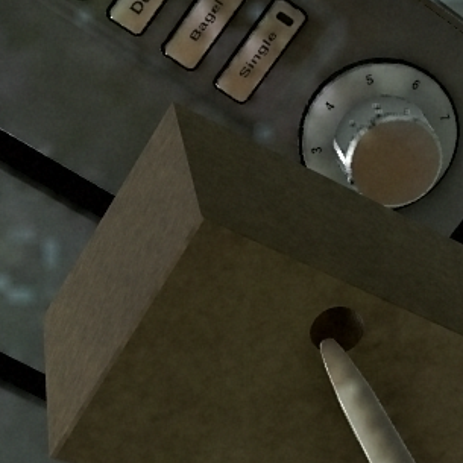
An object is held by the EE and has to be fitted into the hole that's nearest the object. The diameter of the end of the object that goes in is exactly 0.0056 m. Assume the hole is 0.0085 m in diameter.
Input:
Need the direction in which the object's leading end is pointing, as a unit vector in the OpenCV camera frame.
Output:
[-0.41, -0.53, 0.74]
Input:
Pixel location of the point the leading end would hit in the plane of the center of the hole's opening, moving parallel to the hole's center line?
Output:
[325, 338]
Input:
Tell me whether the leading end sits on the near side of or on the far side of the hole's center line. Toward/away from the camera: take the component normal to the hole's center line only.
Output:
far side
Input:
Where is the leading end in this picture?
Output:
[326, 342]
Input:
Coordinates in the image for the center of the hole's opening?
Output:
[337, 330]
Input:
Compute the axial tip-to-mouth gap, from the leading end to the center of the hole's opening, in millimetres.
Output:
1
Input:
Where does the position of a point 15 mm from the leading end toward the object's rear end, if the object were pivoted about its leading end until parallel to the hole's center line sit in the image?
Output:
[344, 395]
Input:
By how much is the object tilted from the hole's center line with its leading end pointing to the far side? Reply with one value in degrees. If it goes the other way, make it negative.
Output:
-6
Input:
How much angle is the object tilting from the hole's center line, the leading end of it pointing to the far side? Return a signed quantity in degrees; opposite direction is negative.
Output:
-6
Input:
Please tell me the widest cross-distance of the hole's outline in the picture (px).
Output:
56
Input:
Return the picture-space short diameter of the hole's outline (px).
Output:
46
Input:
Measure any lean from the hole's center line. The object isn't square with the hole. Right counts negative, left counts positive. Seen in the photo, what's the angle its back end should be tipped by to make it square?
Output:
6°
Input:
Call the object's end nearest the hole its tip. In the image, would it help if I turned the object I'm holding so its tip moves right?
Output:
Yes
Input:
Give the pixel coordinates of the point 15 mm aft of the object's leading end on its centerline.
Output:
[357, 398]
